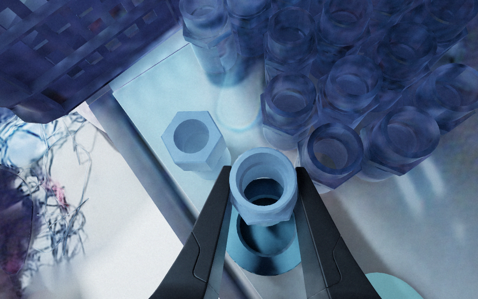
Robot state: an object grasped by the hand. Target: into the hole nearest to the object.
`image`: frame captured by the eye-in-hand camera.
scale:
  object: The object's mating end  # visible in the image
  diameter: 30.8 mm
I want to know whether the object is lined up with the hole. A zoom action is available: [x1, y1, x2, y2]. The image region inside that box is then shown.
[170, 119, 350, 299]
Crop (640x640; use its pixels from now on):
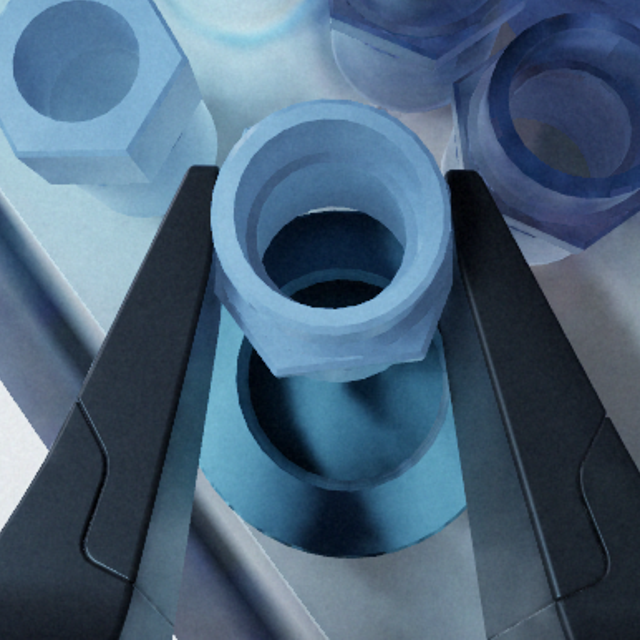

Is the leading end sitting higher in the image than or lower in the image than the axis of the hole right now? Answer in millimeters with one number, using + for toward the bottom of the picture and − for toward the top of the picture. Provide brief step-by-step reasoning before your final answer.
Leading end at (334, 282), hole at (342, 376)
Gap along the axis ≈ 1.4 mm
Pushed straight in, it lands at (335, 283)
Its miss has a component of 93.0 px toward the top of the picture
Scale that way ≈ 6.4 px/mm
Offset = 93.0 / 6.4 = 14.5 mm
Answer: -14.5

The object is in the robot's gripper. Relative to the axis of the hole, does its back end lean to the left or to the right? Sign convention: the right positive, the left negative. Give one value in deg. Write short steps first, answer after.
Leading end at (334, 282)
50 mm back along its center line: (330, 221)
If it were straight, that would be at (323, 239)
The difference has a component of 6.8 px to the right
At about 8.88 px/mm, that's 6.8 / 8.88 = 0.8 mm
Its back end leans asin(0.8 / 50) = 1° that way, so its leading end points to the left
Answer: 1

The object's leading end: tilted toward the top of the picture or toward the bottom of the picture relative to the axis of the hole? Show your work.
Leading end at (334, 282)
50 mm back along its center line: (330, 221)
If it were straight, that would be at (323, 239)
The difference has a component of 17.6 px toward the top of the picture
At about 8.85 px/mm, that's 17.6 / 8.85 = 2.0 mm
Its back end leans asin(2.0 / 50) = 2° that way, so its leading end points toward the bottom of the picture
Answer: down

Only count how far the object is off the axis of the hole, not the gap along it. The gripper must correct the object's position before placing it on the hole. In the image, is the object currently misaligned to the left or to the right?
To the left

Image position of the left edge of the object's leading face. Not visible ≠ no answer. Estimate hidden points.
(239, 283)

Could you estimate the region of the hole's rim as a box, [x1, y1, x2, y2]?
[236, 269, 450, 490]

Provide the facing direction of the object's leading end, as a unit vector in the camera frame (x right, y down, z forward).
[0.10, 0.30, 0.95]

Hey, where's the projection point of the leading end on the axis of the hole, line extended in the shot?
(342, 376)
